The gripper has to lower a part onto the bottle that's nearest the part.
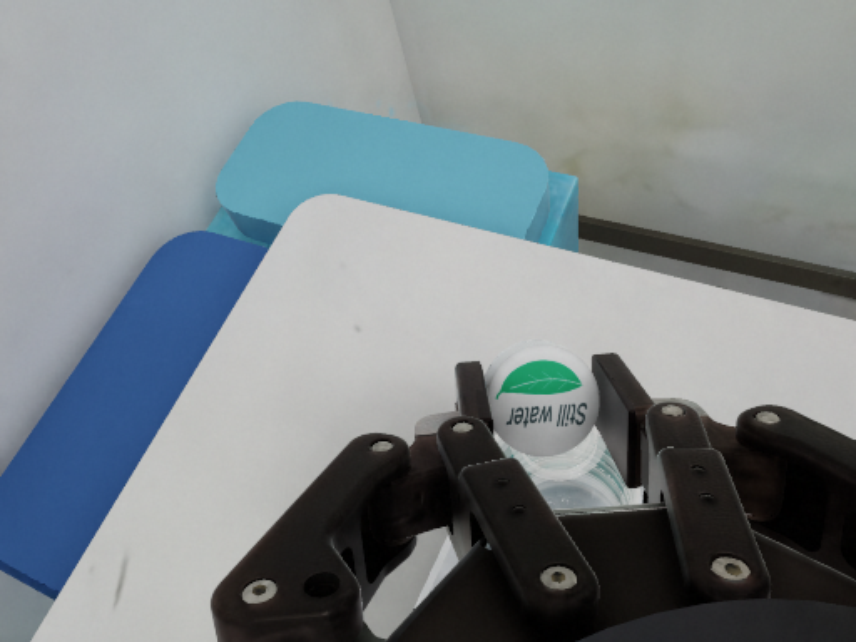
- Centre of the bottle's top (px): (555, 412)
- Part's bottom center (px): (535, 394)
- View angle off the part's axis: 11°
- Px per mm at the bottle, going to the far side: 3.1
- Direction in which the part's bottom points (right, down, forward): [0.01, -0.02, 1.00]
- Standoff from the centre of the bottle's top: 10.0 mm
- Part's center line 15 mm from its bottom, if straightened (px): (533, 373)
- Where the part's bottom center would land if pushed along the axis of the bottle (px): (537, 407)
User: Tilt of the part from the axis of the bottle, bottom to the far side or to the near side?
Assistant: Far side
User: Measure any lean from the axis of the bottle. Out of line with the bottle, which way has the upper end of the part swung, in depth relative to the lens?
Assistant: Toward the lens
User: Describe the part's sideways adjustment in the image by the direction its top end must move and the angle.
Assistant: Left, 8°
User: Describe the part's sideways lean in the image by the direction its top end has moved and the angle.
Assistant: Right, 8°
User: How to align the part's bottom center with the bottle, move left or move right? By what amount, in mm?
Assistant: Right, 5.3 mm
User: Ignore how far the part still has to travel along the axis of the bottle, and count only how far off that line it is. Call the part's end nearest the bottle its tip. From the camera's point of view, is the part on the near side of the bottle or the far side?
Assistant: The far side.
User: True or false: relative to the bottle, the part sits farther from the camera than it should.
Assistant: True
